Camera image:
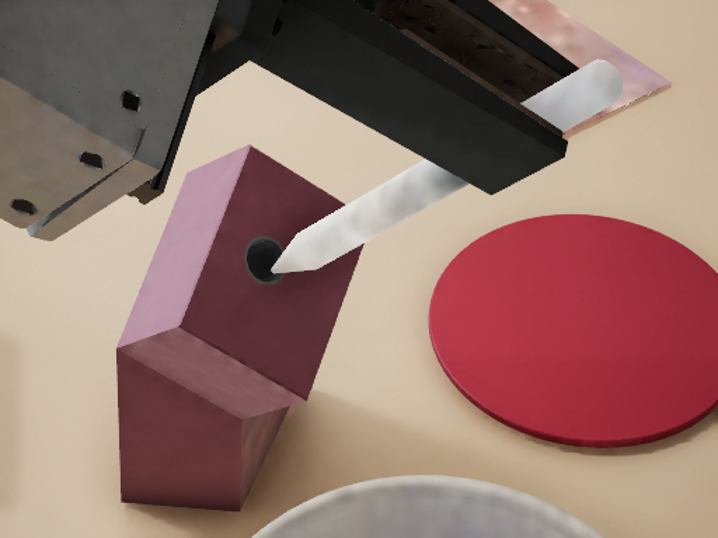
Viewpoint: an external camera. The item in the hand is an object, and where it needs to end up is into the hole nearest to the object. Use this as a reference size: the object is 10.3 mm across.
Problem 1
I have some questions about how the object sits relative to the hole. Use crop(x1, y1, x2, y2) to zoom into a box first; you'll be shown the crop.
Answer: crop(220, 210, 370, 360)
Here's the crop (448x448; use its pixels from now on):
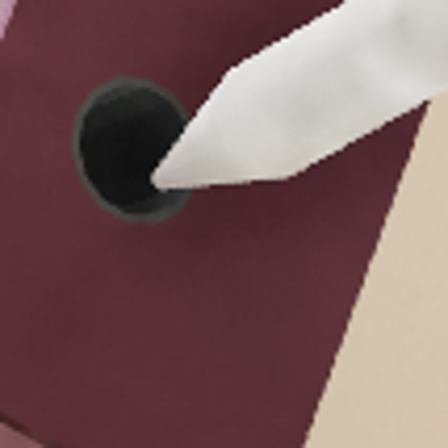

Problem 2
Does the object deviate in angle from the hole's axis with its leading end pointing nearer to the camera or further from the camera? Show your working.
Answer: If it were straight, the object would be seen about 33° from end-on
It's seen about 39° from end-on
Its back end leans 39 - 33 = 6° further from the camera, so its leading end points nearer to the camera
Answer: Nearer

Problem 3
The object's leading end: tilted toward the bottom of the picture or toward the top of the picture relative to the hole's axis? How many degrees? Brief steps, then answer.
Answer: Leading end at (156,182)
30 mm back along its center line: (356,68)
If it were straight, that would be at (347,111)
The difference has a component of 37.3 px toward the top of the picture
At about 12.31 px/mm, that's 37.3 / 12.31 = 3.0 mm
Its back end leans asin(3.0 / 30) = 6° that way, so its leading end points toward the bottom of the picture
Answer: Down, 6°

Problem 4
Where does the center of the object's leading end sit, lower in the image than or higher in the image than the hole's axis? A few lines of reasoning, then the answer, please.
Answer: Leading end at (156,182), hole at (136,150)
Gap along the axis ≈ 0.9 mm
Pushed straight in, it lands at (151,184)
Its miss has a component of 36.9 px toward the bottom of the picture
Scale that way ≈ 11.84 px/mm
Offset = 36.9 / 11.84 = 3.1 mm
Answer: Lower
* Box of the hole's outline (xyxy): [80, 85, 193, 214]
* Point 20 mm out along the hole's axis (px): (261,103)
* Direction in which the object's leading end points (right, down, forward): [-0.57, 0.31, 0.76]
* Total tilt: 8°
